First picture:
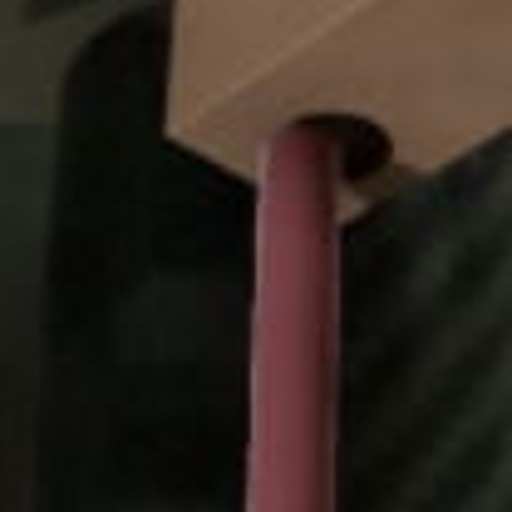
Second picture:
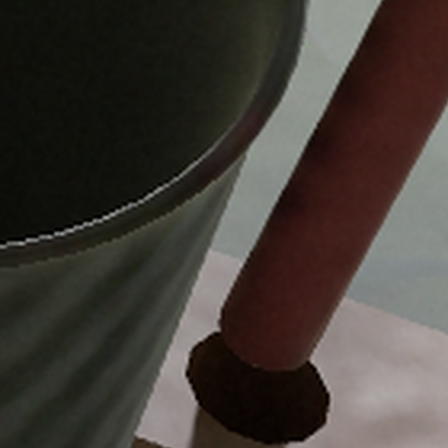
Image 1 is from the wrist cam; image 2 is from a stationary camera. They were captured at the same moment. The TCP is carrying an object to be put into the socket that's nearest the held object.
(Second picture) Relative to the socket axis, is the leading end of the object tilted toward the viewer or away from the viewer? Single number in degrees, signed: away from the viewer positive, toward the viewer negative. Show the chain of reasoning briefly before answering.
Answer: Leading end at [261, 340]
30 mm back along its center line: [387, 103]
If it were straight, that would be at [380, 98]
The difference has a component of 1.9 px toward the viewer
At about 7.77 px/mm, that's 1.9 / 7.77 = 0.2 mm
Its rear end leans asin(0.2 / 30) = 0° that way
Final answer: 0
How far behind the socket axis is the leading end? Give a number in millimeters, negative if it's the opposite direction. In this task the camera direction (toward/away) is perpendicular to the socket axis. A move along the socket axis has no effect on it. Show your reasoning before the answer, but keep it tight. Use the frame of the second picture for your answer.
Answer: The second picture: leading end at [261, 340], socket at [258, 386]
The first picture: leading end at [301, 144], socket at [334, 148]
Let g be the gap along the axis, d the offset away from the second picture's camera, and s the offset to the right in the second picture
s ≈ -1.5 mm
In the second picture it looks 3.6 mm out along the axis: 0.74 g + 0.68 d = 3.6
In the first picture it looks -0.3 mm out along the axis: 0.82 g - 0.45 d - 0.36 s = -0.3
Solving: g = 1.2 mm, d = 4.0 mm
Final answer: 4.0
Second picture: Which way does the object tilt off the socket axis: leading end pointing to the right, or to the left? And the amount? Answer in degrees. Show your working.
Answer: Leading end at [261, 340]
30 mm back along its center line: [387, 103]
If it were straight, that would be at [380, 98]
The difference has a component of 8.5 px to the right
At about 12.12 px/mm, that's 8.5 / 12.12 = 0.7 mm
Its rear end leans asin(0.7 / 30) = 1° that way, so its leading end points to the left
Final answer: 1° left
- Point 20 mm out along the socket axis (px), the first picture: [326, 306]
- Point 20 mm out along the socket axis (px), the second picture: [336, 227]
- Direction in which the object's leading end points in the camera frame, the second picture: [-0.37, 0.63, 0.68]
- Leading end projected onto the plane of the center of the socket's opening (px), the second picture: [256, 350]
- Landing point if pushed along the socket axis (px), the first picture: [301, 134]
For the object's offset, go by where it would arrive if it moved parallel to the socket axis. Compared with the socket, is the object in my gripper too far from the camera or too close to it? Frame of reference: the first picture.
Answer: It's too close to the camera.
